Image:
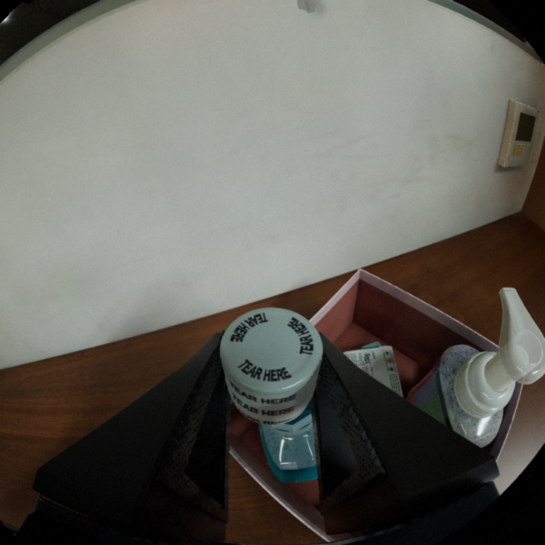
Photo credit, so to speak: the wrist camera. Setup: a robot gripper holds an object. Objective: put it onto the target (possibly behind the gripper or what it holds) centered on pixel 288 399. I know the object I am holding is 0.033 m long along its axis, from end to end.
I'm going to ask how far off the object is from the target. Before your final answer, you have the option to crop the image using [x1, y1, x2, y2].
[200, 320, 360, 480]
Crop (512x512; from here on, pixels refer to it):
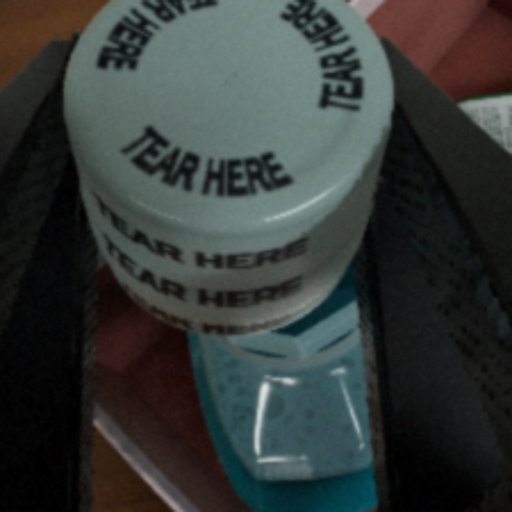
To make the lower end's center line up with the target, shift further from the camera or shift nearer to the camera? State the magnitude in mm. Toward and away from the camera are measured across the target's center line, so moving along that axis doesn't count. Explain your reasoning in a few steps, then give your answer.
Lower end at [228, 219], target at [281, 254]
Gap along the axis ≈ 10.4 mm
Pushed straight on, it lands at [240, 243]
Its miss has a component of 25.5 px further from the camera
Scale that way ≈ 6.88 px/mm
Offset = 25.5 / 6.88 = 3.7 mm
Answer: 3.7 mm nearer
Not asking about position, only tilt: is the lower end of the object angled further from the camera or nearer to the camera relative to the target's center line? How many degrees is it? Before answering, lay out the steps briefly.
Lower end at [228, 219]
30 mm back along its center line: [228, 91]
If it were straight, that would be at [181, 118]
The difference has a component of 10.6 px further from the camera
At about 9.33 px/mm, that's 10.6 / 9.33 = 1.1 mm
Its back end leans asin(1.1 / 30) = 2° that way, so its lower end points nearer to the camera
Answer: 2 degrees nearer
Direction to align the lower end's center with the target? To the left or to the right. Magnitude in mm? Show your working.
Lower end at [228, 219], target at [281, 254]
Gap along the axis ≈ 10.4 mm
Pushed straight on, it lands at [240, 243]
Its miss has a component of 34.2 px to the left
Scale that way ≈ 7.47 px/mm
Offset = 34.2 / 7.47 = 4.6 mm
Answer: 4.6 mm right
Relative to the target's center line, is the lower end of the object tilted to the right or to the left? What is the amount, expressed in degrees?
10 degrees left
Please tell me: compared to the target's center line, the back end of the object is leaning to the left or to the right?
right
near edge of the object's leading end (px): [275, 331]
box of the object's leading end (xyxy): [101, 113, 356, 338]
